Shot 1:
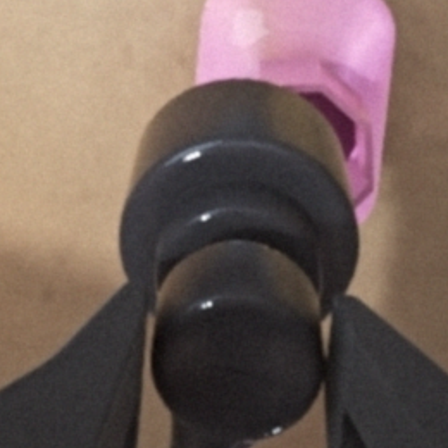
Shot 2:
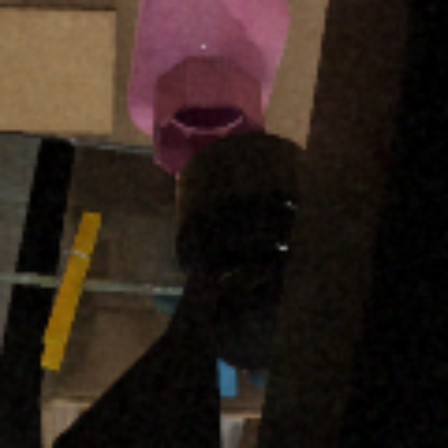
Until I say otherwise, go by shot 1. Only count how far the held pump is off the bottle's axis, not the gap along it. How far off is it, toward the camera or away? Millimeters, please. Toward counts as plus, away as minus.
+2.1 mm
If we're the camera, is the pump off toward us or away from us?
toward us
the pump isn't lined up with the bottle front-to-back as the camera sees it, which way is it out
forward, toward the camera
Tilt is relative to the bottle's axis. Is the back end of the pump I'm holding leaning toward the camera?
No.
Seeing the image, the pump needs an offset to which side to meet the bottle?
The right
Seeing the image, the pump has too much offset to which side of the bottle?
The left
